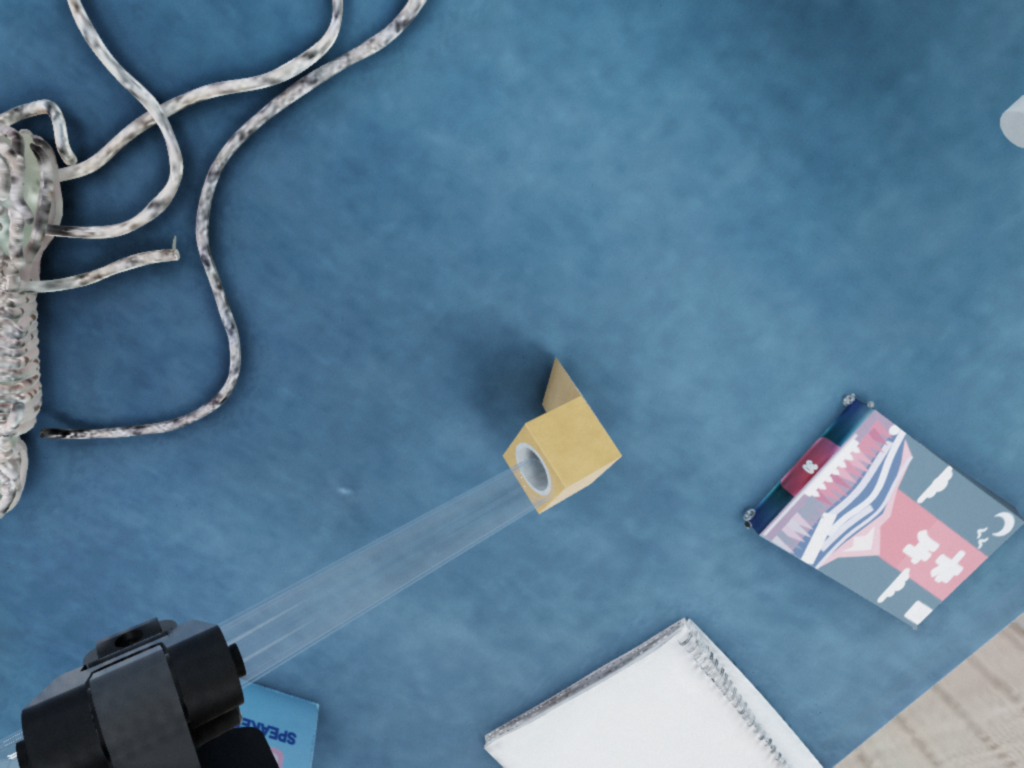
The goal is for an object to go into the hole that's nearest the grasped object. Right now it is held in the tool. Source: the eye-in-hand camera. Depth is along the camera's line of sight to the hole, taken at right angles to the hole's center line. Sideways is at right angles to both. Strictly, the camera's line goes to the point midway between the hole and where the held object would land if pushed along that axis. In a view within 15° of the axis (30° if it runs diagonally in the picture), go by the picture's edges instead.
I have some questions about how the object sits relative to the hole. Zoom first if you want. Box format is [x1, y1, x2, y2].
[370, 350, 660, 640]
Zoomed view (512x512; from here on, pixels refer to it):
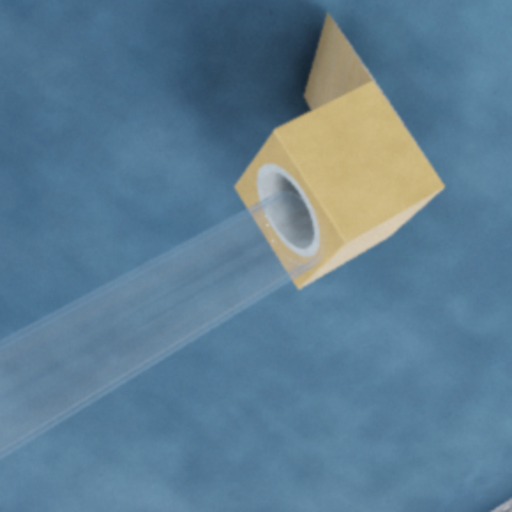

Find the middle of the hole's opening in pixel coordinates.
(287,210)

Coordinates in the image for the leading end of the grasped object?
(296,228)

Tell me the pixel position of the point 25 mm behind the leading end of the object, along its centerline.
(222,271)

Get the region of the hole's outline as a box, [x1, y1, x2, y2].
[262, 171, 314, 248]

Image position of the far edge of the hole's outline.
(271,219)

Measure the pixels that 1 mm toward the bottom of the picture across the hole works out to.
4.1

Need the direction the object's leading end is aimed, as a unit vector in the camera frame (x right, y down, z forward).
[0.69, -0.28, 0.66]

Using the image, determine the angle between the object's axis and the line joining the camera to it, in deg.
50

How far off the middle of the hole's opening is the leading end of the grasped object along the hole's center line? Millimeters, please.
4.7 mm

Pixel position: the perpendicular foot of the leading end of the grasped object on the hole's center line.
(272,218)

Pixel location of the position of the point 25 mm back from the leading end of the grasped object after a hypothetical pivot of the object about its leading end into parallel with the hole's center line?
(210,276)

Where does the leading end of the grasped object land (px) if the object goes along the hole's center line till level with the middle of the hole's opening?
(311,220)

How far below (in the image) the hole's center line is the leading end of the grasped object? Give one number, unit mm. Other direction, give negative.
+4.9

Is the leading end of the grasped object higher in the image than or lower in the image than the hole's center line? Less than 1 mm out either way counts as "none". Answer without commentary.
lower

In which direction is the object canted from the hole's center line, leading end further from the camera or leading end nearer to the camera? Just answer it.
further

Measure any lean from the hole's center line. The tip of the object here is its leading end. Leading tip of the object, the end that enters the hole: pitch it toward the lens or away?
Toward the lens

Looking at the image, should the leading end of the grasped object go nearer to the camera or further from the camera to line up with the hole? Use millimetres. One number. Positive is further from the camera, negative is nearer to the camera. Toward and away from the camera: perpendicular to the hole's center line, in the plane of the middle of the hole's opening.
+9.0

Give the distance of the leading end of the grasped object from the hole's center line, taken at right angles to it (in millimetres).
10.2
